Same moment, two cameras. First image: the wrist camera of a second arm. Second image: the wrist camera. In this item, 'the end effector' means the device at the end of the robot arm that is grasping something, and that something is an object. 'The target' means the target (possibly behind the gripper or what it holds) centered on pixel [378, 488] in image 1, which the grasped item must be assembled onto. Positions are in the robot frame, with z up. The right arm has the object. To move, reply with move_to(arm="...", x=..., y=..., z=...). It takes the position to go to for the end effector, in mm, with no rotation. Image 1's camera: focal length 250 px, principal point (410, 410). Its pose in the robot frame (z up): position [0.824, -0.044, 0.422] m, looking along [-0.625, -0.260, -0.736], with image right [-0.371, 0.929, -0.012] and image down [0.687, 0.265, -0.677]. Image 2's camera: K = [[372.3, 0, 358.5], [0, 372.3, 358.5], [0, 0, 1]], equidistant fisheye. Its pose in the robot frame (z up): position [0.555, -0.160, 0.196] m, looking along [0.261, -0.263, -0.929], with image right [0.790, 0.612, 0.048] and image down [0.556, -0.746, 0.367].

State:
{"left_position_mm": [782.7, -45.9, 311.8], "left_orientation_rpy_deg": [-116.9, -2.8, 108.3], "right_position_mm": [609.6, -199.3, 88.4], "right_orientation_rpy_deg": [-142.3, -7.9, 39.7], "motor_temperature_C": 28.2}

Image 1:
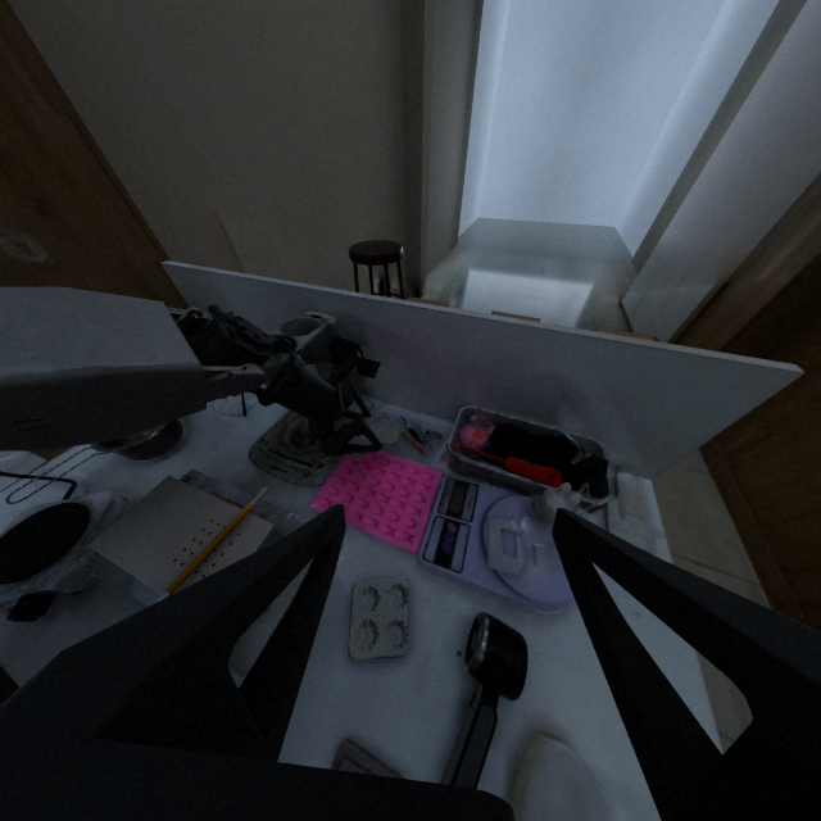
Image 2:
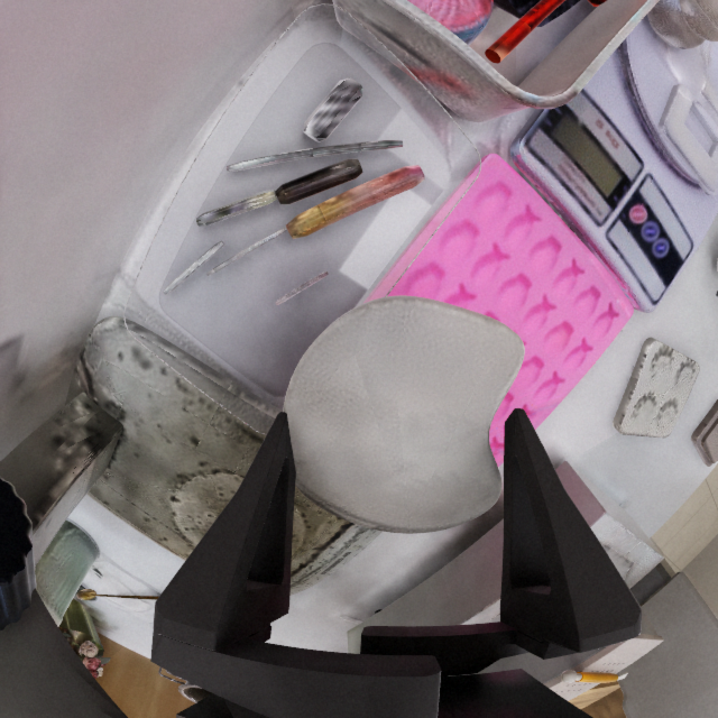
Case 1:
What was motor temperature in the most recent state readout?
28.2 C
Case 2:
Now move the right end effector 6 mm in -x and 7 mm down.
move_to(arm="right", x=603.6, y=-199.3, z=81.4)
